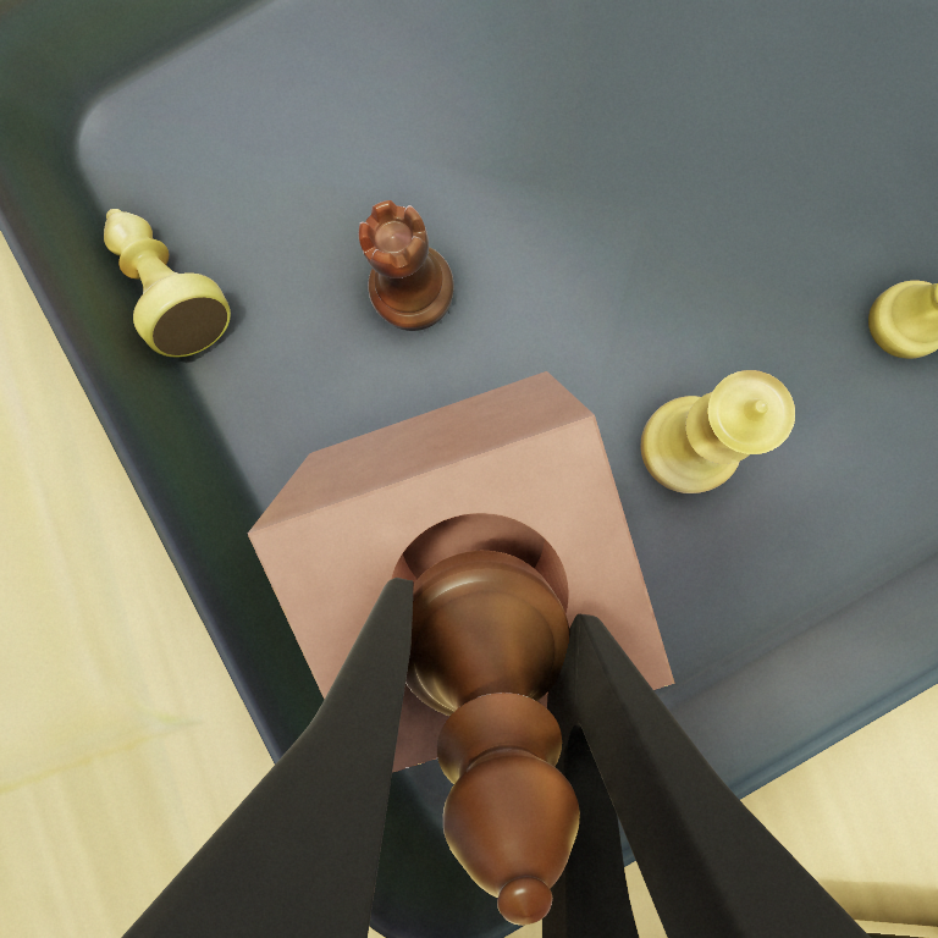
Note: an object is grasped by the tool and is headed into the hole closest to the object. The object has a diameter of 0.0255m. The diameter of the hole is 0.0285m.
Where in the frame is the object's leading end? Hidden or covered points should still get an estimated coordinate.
(479, 620)

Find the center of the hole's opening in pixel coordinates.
(479, 598)

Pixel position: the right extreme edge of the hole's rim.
(568, 589)

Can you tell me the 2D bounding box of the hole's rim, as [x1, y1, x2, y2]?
[389, 513, 568, 677]

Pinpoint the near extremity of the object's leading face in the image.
(471, 547)

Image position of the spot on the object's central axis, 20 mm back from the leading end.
(492, 699)

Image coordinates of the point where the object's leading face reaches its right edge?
(557, 610)

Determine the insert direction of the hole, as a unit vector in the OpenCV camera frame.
[-0.03, -0.27, 0.96]

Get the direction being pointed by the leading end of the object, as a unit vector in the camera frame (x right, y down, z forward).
[-0.07, -0.30, 0.95]

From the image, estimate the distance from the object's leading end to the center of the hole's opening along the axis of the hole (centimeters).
0.33

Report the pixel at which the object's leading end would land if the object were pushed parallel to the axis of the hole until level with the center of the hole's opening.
(478, 609)

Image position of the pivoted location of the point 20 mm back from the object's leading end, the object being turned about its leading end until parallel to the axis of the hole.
(486, 695)

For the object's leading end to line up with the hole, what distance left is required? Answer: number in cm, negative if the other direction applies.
-0.03

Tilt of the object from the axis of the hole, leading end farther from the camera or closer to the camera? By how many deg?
2° closer

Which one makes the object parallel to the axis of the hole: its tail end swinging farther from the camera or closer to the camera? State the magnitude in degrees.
2° closer

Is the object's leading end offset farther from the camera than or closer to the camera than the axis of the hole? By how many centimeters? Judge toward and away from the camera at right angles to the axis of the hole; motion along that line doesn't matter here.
0.20 cm farther

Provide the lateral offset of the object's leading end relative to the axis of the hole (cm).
0.20
